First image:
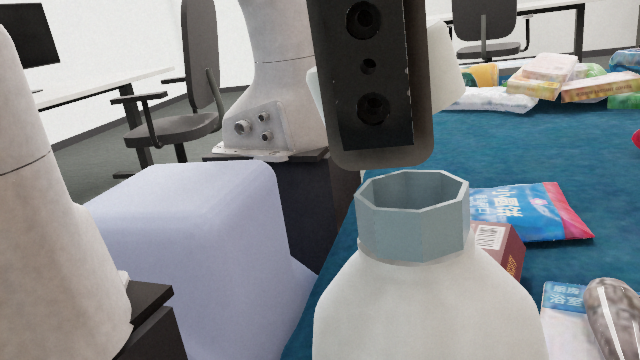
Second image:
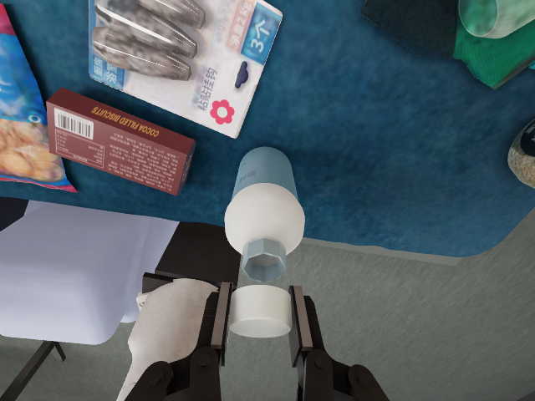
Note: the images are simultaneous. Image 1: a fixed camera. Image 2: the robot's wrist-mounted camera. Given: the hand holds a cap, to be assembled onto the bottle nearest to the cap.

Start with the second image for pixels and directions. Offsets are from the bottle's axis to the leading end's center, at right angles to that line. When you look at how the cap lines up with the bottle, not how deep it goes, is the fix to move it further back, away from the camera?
No
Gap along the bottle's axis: 20.9 mm
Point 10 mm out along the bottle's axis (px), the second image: (264, 280)
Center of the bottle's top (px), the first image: (410, 188)
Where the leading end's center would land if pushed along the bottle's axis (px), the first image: (401, 186)
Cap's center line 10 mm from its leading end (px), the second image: (260, 315)
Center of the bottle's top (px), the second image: (264, 268)
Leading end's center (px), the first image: (395, 111)

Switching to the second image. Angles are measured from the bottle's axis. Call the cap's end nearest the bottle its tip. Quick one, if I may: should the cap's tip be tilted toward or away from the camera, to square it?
Away

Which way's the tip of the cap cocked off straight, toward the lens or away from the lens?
Toward
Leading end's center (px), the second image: (261, 297)
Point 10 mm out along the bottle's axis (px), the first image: (408, 153)
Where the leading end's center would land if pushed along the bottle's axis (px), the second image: (261, 270)
